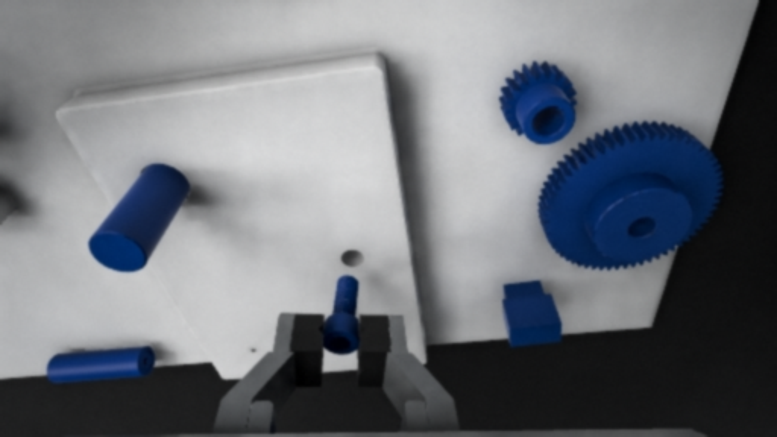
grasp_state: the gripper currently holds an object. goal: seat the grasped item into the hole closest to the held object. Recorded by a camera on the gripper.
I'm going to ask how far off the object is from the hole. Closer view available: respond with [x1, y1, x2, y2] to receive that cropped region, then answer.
[260, 210, 420, 370]
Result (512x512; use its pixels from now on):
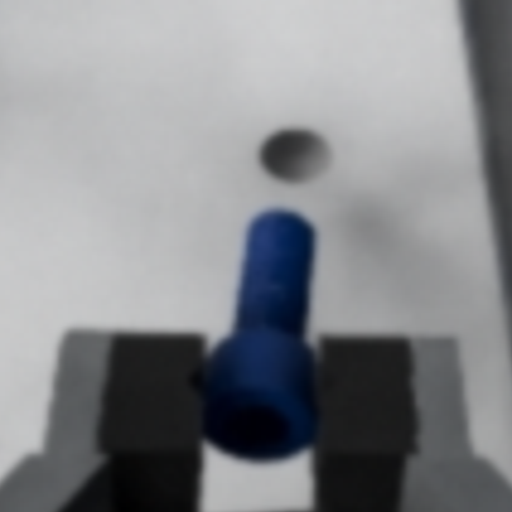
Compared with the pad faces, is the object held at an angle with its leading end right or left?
Right
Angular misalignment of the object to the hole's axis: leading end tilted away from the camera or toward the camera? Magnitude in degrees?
Away, 1°
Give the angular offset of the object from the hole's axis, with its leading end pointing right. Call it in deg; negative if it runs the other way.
1
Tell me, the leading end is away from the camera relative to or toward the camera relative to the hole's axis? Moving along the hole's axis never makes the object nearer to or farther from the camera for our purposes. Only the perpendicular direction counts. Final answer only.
Away
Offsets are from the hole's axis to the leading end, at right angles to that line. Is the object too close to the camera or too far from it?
Too far
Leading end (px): (282, 232)
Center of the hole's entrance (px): (296, 157)
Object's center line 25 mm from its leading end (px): (260, 401)
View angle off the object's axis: 45°
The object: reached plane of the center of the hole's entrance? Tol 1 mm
No
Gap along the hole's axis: 11 mm
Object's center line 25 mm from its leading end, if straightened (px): (264, 404)
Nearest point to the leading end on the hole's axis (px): (290, 223)
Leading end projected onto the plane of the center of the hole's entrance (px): (289, 166)
